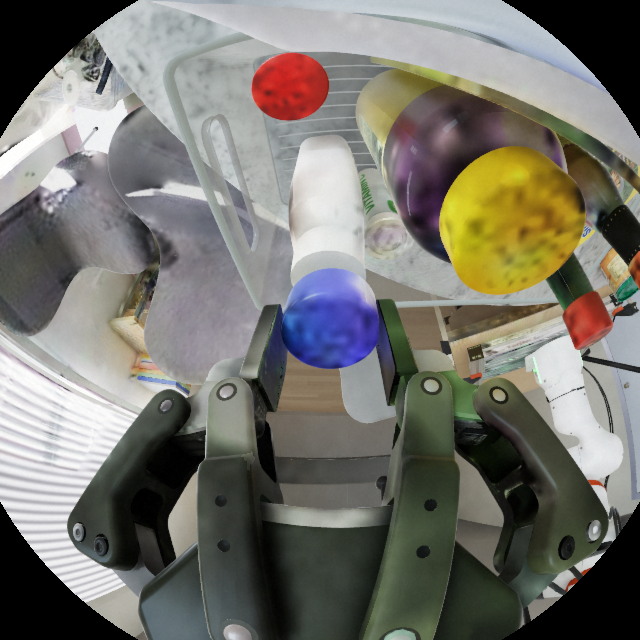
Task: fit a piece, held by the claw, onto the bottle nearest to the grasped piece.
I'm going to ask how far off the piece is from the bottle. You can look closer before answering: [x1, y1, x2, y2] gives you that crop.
[250, 230, 420, 400]
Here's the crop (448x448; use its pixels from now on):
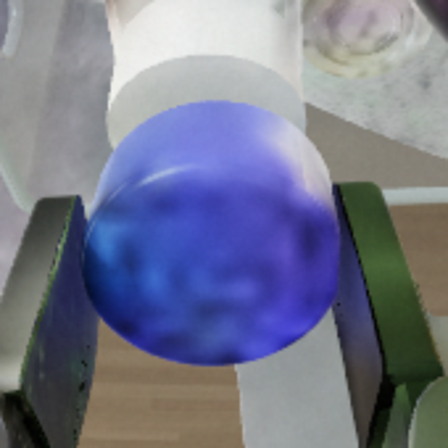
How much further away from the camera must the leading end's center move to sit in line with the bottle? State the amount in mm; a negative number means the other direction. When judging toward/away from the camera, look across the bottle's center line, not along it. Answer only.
-0.4
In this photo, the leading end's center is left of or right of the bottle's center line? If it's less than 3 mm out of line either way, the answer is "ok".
ok
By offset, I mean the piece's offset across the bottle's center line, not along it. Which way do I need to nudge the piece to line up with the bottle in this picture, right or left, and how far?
Left, 0.8 mm
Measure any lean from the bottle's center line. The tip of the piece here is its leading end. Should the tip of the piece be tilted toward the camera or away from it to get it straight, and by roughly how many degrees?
Toward the camera, 18°
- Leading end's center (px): (214, 209)
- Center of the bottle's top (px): (207, 131)
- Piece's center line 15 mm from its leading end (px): (213, 272)
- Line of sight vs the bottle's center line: 49°
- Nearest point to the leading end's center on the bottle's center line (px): (209, 207)
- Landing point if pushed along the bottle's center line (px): (211, 133)
